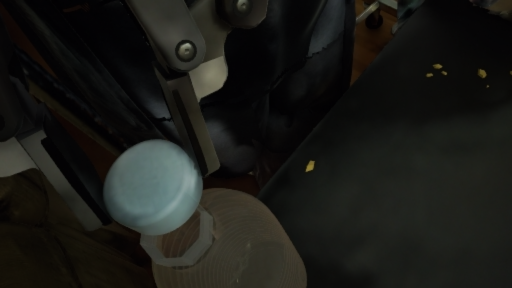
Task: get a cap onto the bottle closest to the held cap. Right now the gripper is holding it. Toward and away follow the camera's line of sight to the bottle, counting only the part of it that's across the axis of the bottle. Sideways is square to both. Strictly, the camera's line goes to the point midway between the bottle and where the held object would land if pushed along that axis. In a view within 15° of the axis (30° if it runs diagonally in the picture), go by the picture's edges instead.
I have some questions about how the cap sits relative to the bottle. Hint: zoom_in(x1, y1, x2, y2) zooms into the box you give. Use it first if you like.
zoom_in(100, 98, 290, 288)
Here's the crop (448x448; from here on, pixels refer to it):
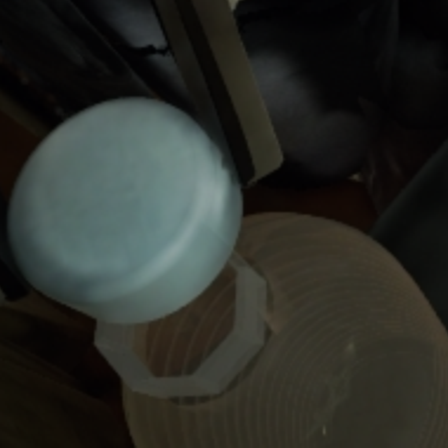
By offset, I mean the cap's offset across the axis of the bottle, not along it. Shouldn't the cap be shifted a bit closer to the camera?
Yes
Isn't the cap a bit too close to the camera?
No
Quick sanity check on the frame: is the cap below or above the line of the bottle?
Above
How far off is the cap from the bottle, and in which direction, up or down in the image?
8 mm up
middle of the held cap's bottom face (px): (146, 223)
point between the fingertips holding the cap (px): (128, 204)
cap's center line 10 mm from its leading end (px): (114, 197)
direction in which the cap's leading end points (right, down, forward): [0.20, 0.47, 0.86]
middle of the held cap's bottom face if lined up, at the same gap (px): (157, 297)
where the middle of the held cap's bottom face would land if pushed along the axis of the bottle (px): (159, 231)
